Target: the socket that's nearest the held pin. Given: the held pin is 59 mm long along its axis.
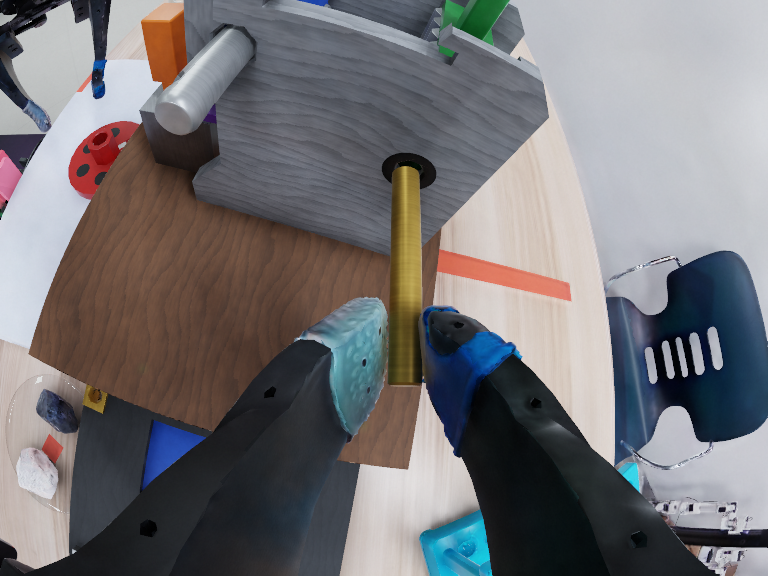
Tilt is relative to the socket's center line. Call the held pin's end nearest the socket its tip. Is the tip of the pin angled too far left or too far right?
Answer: Too far left
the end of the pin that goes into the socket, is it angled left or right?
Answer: left
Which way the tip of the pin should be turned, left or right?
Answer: It should be turned to the right.
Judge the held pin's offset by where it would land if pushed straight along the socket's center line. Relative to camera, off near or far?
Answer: Near
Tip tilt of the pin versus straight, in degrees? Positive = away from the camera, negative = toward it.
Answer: -2.3°
